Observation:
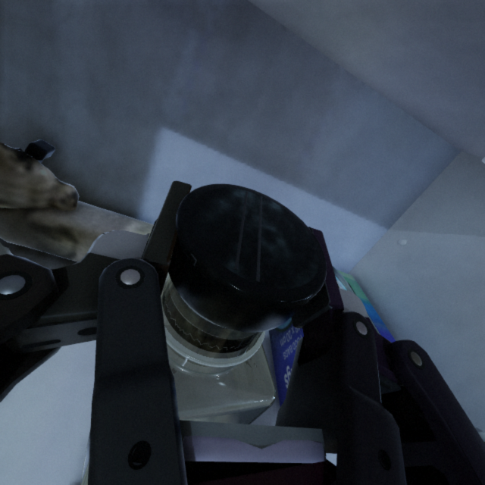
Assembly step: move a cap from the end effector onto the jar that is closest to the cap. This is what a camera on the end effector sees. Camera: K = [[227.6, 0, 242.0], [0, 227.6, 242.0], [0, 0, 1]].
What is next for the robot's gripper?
Swing the cap's back end 10 deg farther from the camera, pivoting on its bottom. Shift the cap 3.7 mm farther from the camera. Then push it straight on.
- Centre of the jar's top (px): (226, 282)
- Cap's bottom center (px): (237, 264)
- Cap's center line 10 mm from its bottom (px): (248, 248)
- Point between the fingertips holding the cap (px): (245, 218)
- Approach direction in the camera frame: [-0.42, 0.77, 0.48]
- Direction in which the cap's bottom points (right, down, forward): [-0.39, 0.68, 0.63]
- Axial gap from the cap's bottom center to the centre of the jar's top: 13.7 mm
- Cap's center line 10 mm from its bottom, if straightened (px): (249, 245)
